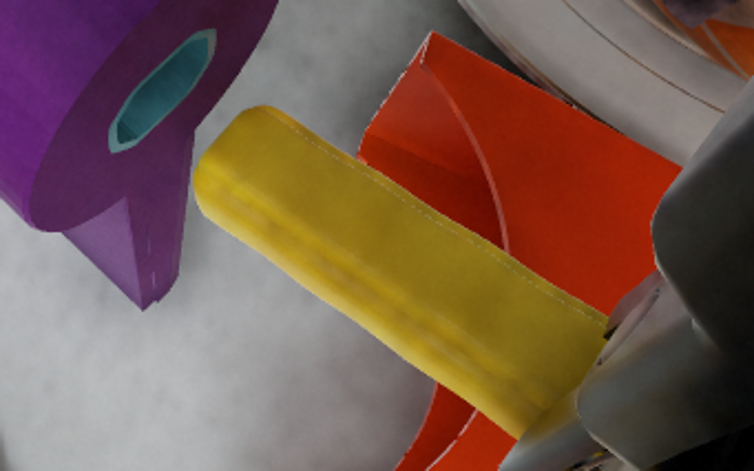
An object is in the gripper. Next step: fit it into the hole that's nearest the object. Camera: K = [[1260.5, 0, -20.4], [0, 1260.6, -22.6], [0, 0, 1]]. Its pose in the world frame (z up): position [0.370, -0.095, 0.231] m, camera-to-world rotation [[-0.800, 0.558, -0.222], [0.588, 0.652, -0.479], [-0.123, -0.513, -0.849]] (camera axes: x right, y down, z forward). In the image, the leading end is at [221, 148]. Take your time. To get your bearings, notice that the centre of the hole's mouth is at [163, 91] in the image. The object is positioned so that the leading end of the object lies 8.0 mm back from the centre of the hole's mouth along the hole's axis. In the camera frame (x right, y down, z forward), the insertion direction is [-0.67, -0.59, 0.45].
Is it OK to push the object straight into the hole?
No. Swing the object's tail end 6 degrees down in the image and 7 degrees away from the camera, pivoting on its leading end. Shift the object 0.6 mm up in the image and 2.2 mm towards the camera. Then guide it straight in.

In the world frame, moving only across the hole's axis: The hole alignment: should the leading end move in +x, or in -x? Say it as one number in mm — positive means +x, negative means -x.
+0.1

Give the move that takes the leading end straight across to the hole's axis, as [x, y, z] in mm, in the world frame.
[0.1, 0.0, 2.3]

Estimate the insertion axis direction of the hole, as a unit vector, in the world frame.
[0.11, -0.99, 0.00]

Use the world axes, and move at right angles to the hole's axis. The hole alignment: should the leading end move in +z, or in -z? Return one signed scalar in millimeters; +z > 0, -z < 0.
+2.3

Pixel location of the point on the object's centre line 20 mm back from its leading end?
[391, 262]

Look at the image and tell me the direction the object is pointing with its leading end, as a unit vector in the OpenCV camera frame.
[-0.69, -0.46, 0.56]

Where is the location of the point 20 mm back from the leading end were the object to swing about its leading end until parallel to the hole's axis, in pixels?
[380, 283]

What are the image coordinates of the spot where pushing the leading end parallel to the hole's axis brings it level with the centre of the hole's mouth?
[164, 99]
